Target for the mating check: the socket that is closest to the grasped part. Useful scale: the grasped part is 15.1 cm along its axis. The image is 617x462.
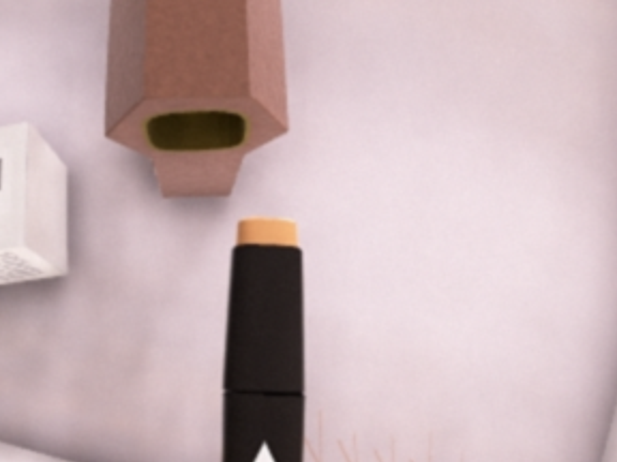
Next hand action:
Swing the grasped part's rear end 3° right, pivoting on its leading end. Move the grasped part 13 mm left and 14 mm to the far side. Then guide it straight in.
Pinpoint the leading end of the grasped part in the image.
(266, 223)
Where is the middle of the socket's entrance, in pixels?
(196, 132)
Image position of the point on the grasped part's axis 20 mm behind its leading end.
(264, 334)
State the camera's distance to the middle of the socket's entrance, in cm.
12.9 cm
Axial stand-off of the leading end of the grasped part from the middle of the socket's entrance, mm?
25 mm
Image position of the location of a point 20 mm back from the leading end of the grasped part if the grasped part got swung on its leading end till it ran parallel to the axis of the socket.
(270, 334)
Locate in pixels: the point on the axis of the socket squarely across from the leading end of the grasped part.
(198, 244)
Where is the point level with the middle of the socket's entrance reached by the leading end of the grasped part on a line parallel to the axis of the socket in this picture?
(261, 100)
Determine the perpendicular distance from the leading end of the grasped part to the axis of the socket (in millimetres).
19 mm
